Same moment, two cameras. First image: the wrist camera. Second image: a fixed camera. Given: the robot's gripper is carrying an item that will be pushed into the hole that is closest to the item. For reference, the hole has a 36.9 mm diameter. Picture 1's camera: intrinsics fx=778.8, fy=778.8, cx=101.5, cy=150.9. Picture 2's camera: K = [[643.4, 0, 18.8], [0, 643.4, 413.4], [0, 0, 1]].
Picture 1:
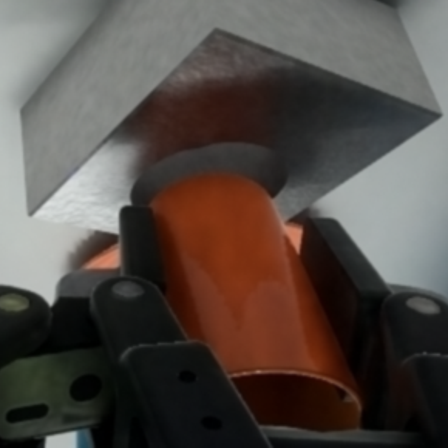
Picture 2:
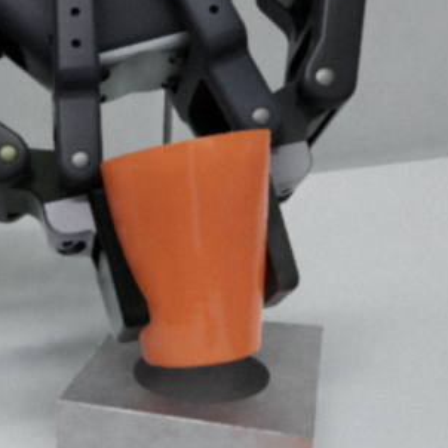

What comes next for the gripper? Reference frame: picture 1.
Tilt the item's rear end 15 degrees farther from the camera, pivoting on its leading end. Move the item 0.18 cm right and 0.23 cm closer to the camera. Then slide it straight in.
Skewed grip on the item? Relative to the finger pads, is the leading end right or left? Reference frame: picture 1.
Left
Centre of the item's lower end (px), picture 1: (208, 219)
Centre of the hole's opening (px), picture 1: (209, 188)
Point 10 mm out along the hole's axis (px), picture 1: (217, 226)
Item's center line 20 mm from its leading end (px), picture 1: (222, 288)
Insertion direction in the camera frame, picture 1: [-0.11, -0.83, 0.55]
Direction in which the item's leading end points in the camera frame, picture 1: [-0.05, -0.66, 0.75]
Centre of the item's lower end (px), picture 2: (200, 354)
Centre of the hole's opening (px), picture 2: (199, 371)
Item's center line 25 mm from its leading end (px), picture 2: (192, 260)
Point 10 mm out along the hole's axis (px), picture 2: (202, 338)
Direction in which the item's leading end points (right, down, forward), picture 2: [0.16, 0.95, 0.27]
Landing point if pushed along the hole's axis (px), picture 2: (199, 376)
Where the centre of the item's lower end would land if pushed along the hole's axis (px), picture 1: (202, 194)
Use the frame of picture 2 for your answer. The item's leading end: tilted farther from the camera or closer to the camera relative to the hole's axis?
Closer
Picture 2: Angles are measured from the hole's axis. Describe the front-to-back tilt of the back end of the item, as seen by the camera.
Leaning away from the camera
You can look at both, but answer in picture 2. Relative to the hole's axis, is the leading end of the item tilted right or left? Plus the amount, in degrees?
9 degrees right
